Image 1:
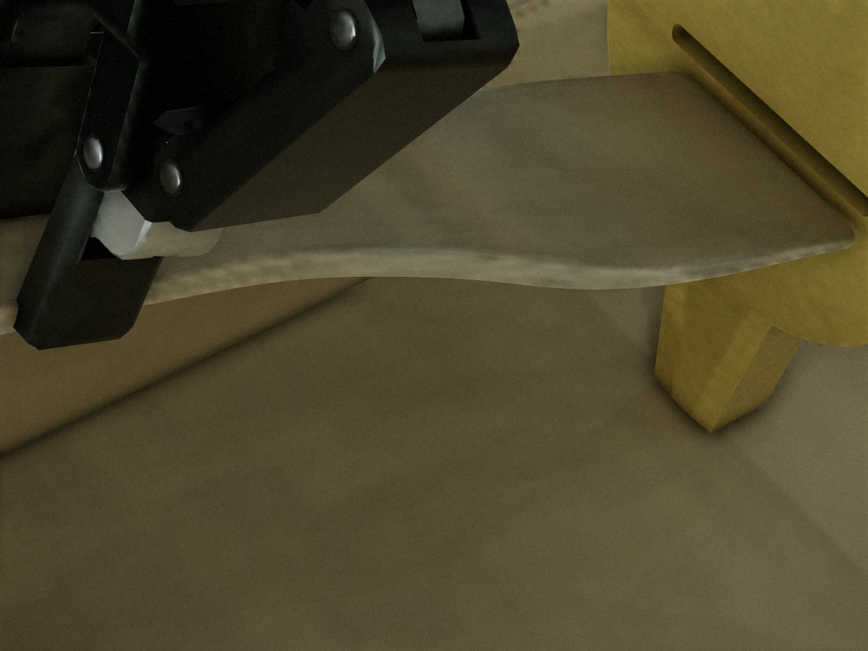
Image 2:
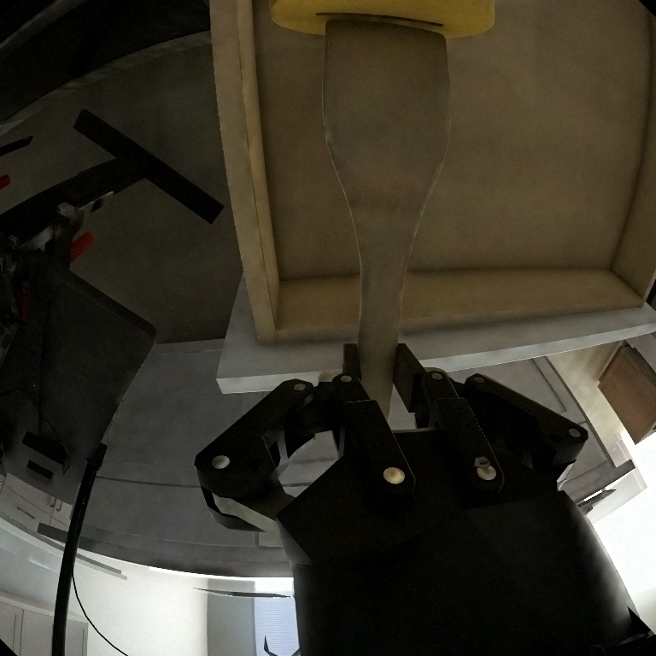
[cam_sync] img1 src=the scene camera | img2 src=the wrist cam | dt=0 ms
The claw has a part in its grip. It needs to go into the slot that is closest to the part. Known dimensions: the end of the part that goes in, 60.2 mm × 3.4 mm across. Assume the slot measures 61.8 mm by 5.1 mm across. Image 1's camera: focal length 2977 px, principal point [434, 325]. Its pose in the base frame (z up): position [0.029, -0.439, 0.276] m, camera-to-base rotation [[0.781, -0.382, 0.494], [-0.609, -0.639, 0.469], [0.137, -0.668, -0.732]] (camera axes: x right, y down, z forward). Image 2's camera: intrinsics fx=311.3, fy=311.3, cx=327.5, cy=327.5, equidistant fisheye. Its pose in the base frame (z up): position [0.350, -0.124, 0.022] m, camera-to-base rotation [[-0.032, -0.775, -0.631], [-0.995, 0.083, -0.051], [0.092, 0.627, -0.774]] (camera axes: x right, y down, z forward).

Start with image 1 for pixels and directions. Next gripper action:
Tilt the part's rear end 11.8° toward the bottom of the picture and 10.9° to the far side, pivoting on its leading end. Roll it 3.1° clockwise, as seen from its rear end. Shift the part 7.0 mm toward the top of the picture and 3.1 mm to the near side. Then slide it straight in.
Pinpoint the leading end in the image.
[770, 155]
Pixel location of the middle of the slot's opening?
[769, 118]
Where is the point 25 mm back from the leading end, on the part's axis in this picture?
[685, 168]
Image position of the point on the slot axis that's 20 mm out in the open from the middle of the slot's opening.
[697, 152]
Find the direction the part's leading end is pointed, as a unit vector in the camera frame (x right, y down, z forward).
[0.76, -0.14, 0.64]
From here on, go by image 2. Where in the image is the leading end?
[387, 23]
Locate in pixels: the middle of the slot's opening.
[382, 16]
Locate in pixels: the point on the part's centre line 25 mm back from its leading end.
[388, 63]
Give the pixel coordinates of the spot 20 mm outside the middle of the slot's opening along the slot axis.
[383, 52]
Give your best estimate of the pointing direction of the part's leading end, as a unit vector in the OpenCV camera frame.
[0.01, -0.92, -0.40]
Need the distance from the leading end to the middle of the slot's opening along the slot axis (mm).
1.6
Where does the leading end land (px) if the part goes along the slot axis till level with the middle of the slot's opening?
[387, 20]
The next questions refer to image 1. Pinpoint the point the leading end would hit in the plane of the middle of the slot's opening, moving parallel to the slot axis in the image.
[775, 152]
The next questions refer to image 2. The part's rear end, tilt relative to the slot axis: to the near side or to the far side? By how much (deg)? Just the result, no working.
16.0° to the near side
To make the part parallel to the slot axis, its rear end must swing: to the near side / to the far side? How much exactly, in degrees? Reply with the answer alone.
16.0° to the far side
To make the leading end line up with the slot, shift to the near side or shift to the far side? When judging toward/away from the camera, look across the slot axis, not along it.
Near side
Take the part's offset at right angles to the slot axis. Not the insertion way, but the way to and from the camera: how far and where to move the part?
7.3 mm closer to the camera
